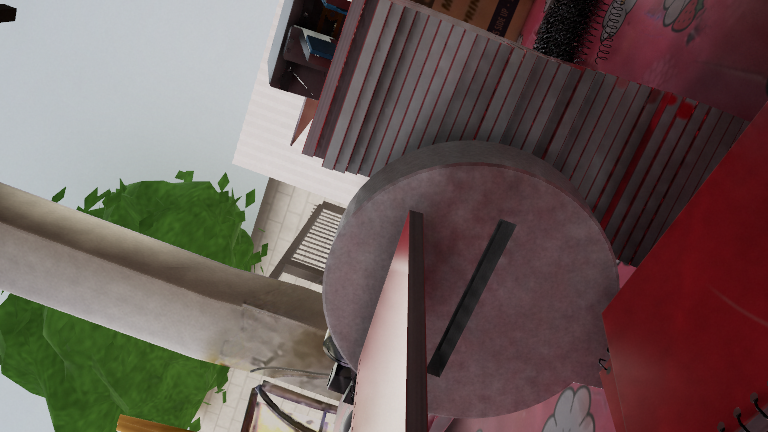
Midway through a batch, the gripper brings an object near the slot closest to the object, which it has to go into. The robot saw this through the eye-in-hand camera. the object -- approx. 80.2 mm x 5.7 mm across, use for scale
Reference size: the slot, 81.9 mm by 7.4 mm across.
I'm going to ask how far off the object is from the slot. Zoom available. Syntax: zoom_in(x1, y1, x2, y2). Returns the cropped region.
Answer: zoom_in(190, 42, 580, 432)
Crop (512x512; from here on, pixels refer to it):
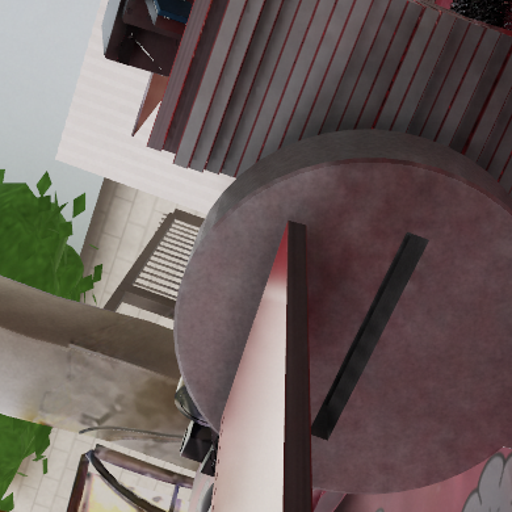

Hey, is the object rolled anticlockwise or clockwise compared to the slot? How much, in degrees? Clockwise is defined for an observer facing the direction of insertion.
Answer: 5° anticlockwise

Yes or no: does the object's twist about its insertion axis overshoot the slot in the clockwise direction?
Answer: No

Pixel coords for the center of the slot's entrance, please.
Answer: (364, 342)

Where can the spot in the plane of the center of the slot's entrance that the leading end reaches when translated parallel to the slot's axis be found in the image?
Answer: (262, 318)

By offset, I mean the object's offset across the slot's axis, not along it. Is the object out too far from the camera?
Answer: No

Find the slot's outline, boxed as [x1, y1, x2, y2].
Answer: [307, 231, 429, 440]

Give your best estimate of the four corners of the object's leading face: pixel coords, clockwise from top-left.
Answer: (287, 220), (306, 225), (237, 421), (221, 417)

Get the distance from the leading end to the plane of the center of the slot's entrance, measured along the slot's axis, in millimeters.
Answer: 6.2

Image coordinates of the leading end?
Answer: (260, 328)

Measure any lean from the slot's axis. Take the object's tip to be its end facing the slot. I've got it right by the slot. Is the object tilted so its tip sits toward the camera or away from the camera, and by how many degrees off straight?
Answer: Tip toward the camera, 6°

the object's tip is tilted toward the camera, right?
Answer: yes

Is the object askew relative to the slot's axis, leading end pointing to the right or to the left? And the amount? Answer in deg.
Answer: 1° left
